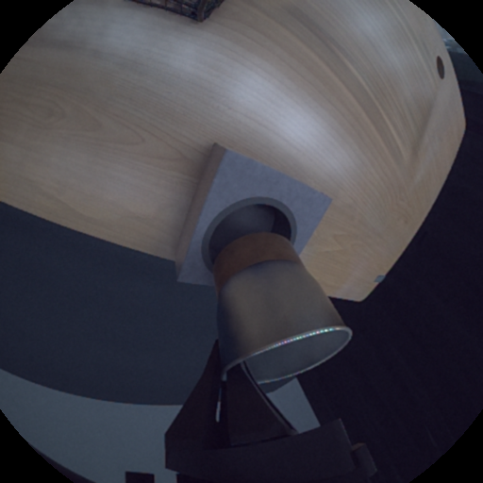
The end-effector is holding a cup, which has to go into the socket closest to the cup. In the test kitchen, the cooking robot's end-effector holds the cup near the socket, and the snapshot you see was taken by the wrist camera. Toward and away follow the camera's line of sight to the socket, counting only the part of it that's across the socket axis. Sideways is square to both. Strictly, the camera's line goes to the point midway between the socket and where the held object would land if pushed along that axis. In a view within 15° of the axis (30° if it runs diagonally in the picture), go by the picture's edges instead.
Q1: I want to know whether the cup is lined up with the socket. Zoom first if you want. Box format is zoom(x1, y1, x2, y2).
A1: zoom(90, 180, 380, 470)
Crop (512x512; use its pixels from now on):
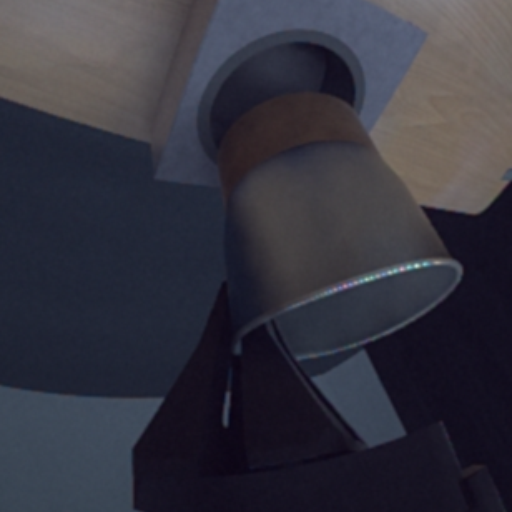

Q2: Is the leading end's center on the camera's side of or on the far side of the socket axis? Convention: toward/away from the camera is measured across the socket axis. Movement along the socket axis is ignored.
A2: Far side

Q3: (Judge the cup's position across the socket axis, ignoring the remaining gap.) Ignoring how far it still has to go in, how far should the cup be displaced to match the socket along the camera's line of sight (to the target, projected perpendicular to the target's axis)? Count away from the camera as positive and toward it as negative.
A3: -12 mm
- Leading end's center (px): (292, 153)
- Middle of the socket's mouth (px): (286, 114)
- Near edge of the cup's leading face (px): (260, 102)
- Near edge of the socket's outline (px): (253, 54)
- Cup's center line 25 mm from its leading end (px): (307, 195)
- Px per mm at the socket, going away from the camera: 1.6
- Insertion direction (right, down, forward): [-0.31, -0.55, 0.78]
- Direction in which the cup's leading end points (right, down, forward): [-0.19, -0.60, 0.78]
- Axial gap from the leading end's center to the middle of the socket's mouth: 12 mm
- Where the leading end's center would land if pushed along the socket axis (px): (283, 137)
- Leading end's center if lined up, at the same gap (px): (296, 130)
